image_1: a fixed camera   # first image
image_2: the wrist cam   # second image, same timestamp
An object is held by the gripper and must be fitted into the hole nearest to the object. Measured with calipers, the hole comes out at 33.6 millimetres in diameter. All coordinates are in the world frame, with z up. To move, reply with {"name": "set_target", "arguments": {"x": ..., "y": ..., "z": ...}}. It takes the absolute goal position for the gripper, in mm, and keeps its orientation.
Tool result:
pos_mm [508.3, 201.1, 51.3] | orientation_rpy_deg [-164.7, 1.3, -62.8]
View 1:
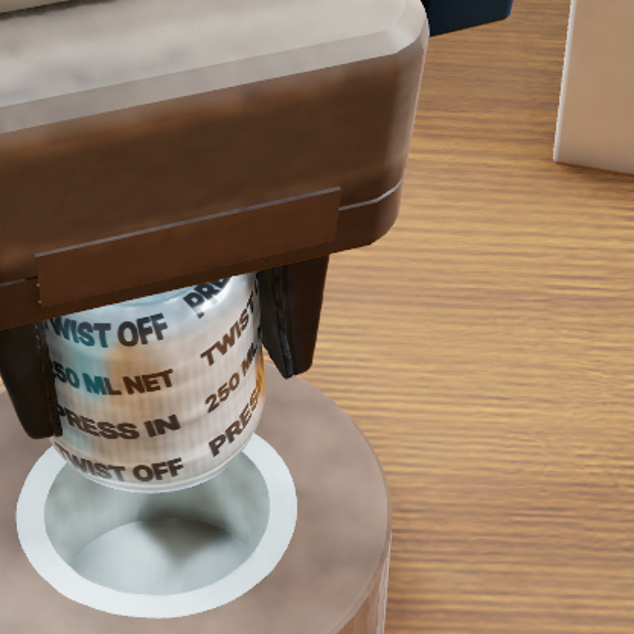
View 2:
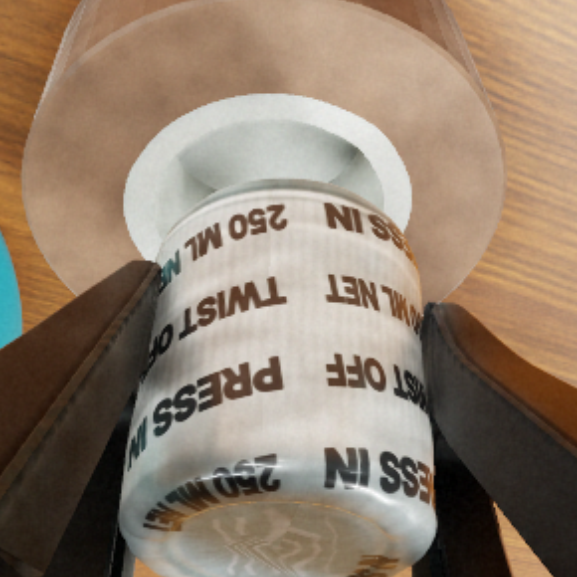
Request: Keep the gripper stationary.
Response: {"name": "set_target", "arguments": {"x": 508.3, "y": 201.1, "z": 51.3}}
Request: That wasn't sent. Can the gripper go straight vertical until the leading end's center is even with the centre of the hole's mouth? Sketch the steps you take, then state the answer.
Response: Now at [508.3, 201.1, 51.3]
Move by [0.0, 0.0, -14.9]
x: 508.3 + 0.0 = 508.3
y: 201.1 + 0.0 = 201.1
z: 51.3 - 14.9 = 36.4
=> {"name": "set_target", "arguments": {"x": 508.3, "y": 201.1, "z": 36.4}}
